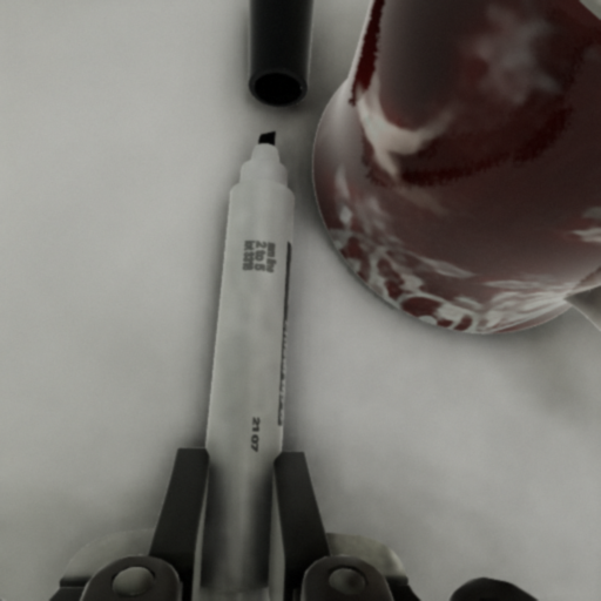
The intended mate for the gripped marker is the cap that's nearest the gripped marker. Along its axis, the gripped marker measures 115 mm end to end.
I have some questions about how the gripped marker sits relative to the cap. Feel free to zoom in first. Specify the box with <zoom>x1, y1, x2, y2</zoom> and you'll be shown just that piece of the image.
<zoom>170, 30, 390, 250</zoom>
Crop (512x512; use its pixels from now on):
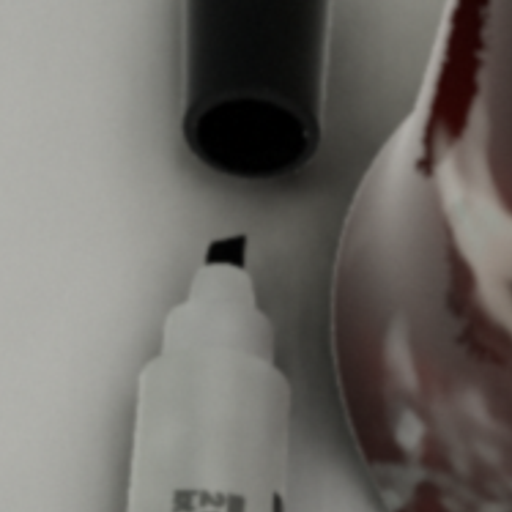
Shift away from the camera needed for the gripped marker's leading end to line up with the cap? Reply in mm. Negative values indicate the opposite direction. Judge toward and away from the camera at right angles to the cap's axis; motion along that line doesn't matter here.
-0.2
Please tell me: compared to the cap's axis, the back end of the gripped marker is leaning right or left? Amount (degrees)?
Left, 1°
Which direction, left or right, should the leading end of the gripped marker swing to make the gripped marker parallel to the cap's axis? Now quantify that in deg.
Left, 1°
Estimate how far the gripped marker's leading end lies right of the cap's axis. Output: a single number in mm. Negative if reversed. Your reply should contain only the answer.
-1.7
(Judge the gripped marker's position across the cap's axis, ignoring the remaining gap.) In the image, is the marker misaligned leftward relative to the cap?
Yes
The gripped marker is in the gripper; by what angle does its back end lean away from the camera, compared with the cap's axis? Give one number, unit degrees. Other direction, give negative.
-3
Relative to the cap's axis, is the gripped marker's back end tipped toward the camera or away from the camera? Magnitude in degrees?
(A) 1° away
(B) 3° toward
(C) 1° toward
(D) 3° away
B
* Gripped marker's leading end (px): (230, 238)
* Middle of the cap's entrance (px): (251, 136)
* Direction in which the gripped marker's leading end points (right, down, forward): [0.04, -0.95, 0.30]
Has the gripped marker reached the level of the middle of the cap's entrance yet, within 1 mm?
No
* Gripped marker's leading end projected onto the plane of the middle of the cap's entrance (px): (236, 136)
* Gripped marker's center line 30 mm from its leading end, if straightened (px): (216, 479)
